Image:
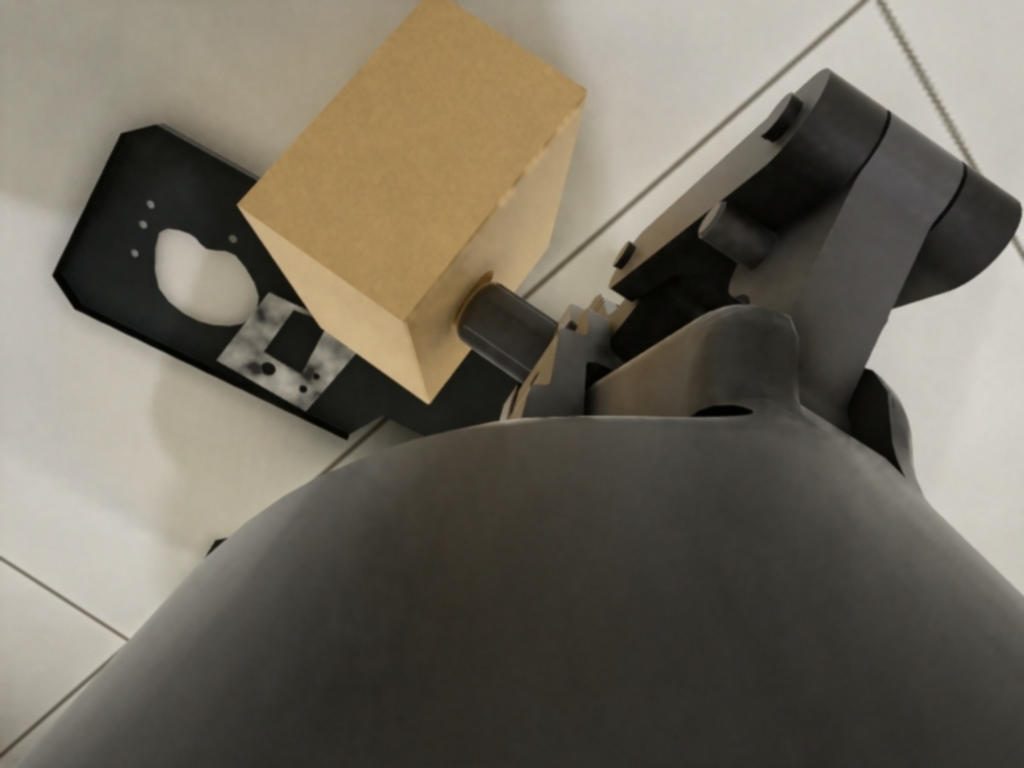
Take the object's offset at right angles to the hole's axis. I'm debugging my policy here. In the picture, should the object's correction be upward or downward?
Upward
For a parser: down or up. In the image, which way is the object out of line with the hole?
down
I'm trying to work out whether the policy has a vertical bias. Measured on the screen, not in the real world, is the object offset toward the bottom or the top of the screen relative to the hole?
Bottom
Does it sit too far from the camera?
No.
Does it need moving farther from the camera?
Yes.
